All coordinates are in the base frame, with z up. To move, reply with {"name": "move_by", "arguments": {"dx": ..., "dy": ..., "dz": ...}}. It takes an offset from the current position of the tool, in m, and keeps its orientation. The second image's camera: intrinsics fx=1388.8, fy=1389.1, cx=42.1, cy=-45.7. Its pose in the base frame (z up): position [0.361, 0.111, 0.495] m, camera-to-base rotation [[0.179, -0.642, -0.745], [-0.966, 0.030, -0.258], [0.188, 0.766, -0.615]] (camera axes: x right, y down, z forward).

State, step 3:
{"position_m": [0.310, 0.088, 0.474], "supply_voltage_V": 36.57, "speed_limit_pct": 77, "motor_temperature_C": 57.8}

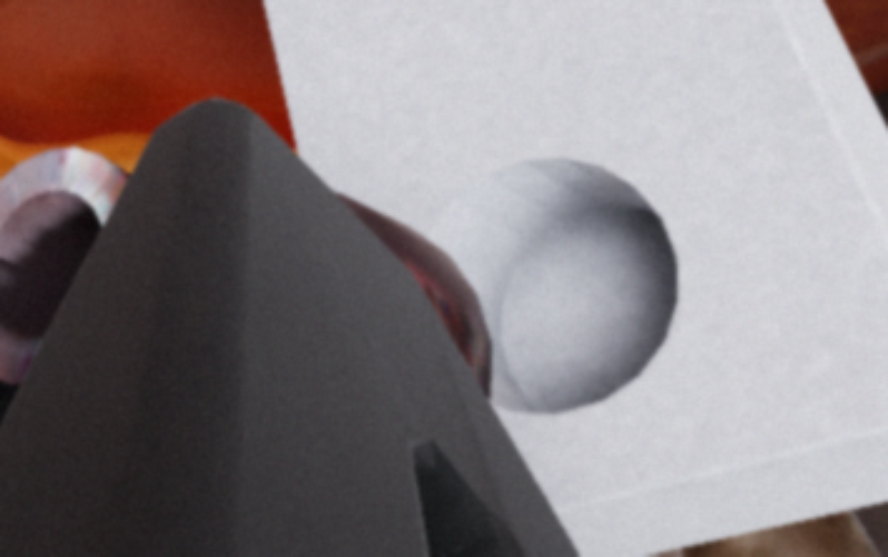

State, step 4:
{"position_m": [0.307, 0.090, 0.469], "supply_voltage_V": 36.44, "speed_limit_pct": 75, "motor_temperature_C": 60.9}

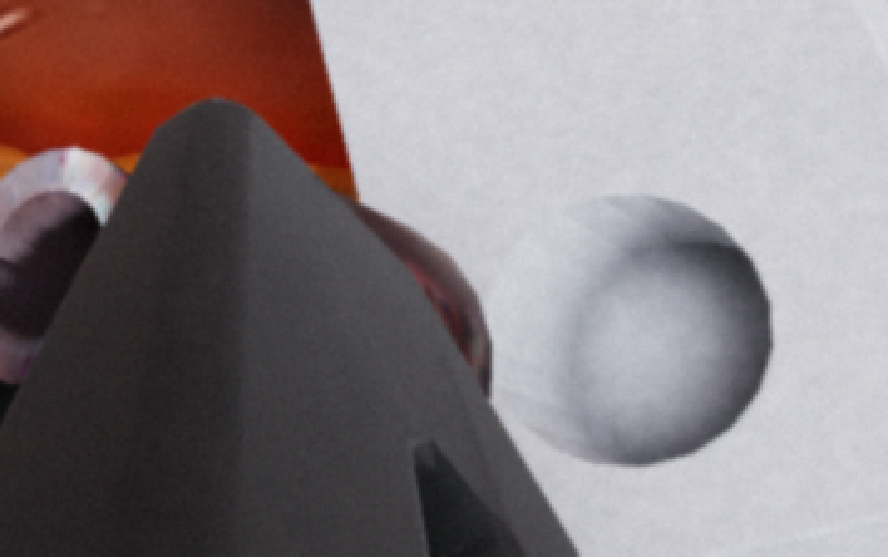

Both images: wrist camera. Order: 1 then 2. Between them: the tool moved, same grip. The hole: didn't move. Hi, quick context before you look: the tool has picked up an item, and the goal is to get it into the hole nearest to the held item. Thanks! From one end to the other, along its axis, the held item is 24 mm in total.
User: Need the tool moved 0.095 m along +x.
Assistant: {"name": "move_by", "arguments": {"dx": 0.095, "dy": 0.000, "dz": 0.000}}
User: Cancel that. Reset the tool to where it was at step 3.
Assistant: {"name": "move_by", "arguments": {"dx": 0.003, "dy": -0.002, "dz": 0.005}}
